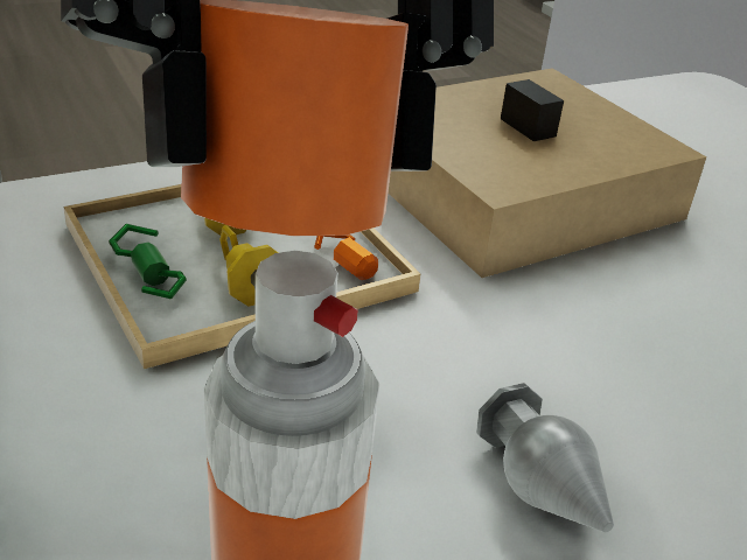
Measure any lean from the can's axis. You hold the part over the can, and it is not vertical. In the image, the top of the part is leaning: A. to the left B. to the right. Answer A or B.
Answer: B

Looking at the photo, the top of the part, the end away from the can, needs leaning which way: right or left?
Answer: left

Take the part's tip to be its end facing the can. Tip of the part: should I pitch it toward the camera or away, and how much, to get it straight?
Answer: Away, 16°

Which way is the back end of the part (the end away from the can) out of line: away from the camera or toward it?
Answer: Away from the camera

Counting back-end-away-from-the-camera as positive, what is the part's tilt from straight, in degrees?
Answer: 16 degrees

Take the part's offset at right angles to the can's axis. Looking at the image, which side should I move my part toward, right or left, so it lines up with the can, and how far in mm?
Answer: Right, 2.9 mm

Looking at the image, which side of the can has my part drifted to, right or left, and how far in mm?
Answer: Left, 2.9 mm

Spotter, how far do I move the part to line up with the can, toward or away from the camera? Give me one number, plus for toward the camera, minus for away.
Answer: -1.7 mm

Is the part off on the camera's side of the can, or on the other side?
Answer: the camera's side

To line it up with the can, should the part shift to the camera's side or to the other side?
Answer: the other side
